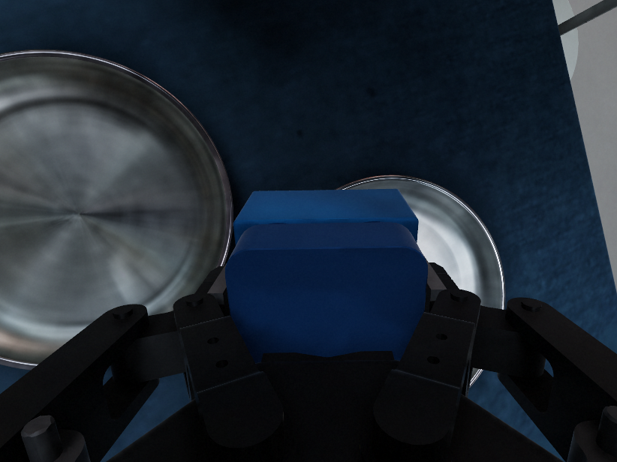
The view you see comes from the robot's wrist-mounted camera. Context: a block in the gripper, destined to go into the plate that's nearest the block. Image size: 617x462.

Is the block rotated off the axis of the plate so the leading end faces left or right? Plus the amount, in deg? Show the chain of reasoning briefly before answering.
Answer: Leading end at (326,256)
50 mm back along its center line: (327,323)
If it were straight, that would be at (363,277)
The difference has a component of 32.5 px left
At about 2.96 px/mm, that's 32.5 / 2.96 = 11.0 mm
Its rear end leans asin(11.0 / 50) = 13° that way, so its leading end points right
So: Right, 13°

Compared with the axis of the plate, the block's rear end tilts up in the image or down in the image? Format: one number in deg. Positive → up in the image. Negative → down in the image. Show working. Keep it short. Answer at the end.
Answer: Leading end at (326,256)
50 mm back along its center line: (327,323)
If it were straight, that would be at (363,277)
The difference has a component of 46.6 px down in the image
At about 3.03 px/mm, that's 46.6 / 3.03 = 15.4 mm
Its rear end leans asin(15.4 / 50) = 18° that way, so its leading end points up in the image
So: -18

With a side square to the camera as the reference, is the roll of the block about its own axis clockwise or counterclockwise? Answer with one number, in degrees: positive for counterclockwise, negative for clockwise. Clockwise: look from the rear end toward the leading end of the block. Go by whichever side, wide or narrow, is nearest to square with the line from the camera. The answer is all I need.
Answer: 0

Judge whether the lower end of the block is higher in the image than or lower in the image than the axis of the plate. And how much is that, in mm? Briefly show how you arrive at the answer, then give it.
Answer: Leading end at (326,256), plate at (393,307)
Gap along the axis ≈ 19.1 mm
Pushed straight in, it lands at (317,250)
Its miss has a component of 60.1 px up in the image
Scale that way ≈ 1.91 px/mm
Offset = 60.1 / 1.91 = 31.5 mm
So: Higher, 31.5 mm
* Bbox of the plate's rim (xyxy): [266, 180, 500, 429]
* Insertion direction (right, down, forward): [-0.24, -0.06, 0.97]
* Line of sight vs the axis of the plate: 28°
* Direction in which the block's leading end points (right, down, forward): [0.00, -0.37, 0.93]
